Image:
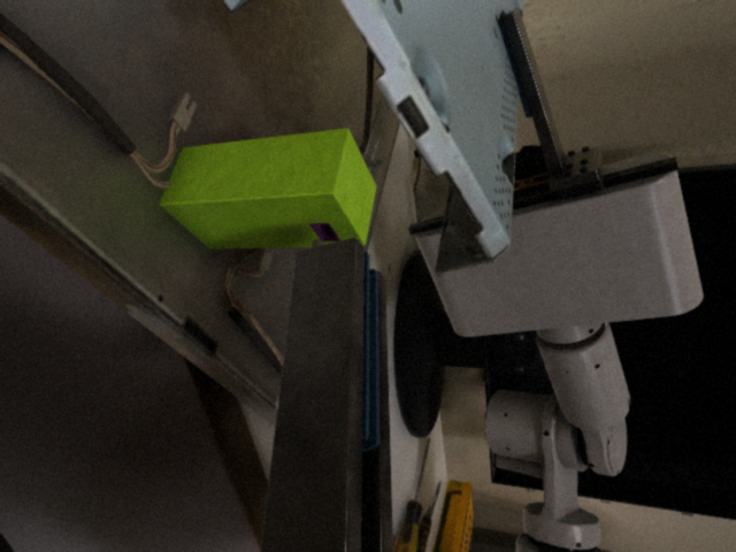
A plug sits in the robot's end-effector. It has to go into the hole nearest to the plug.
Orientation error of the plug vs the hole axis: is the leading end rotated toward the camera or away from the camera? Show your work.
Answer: If it were straight, the plug would be seen about 62° from end-on
It's seen about 55° from end-on
Its rear end leans 62 - 55 = 7° toward the camera, so its leading end points away from the camera
Answer: Away
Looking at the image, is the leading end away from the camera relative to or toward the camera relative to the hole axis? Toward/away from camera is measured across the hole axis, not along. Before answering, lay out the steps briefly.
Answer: Leading end at (321, 244), hole at (325, 232)
Gap along the axis ≈ 6.6 mm
Pushed straight in, it lands at (326, 227)
Its miss has a component of 5.3 px toward the camera
Scale that way ≈ 1.5 px/mm
Offset = 5.3 / 1.5 = 3.5 mm
Answer: Toward
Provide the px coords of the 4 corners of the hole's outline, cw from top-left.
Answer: (311, 225), (328, 224), (338, 239), (322, 240)
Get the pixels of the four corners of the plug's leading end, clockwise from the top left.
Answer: (312, 240), (319, 238), (331, 248), (323, 251)
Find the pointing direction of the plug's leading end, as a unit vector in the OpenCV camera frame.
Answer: [0.08, -0.84, 0.54]
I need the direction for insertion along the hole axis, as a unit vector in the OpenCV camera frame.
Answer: [0.16, -0.89, 0.43]
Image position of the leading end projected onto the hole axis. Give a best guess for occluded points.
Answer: (321, 249)
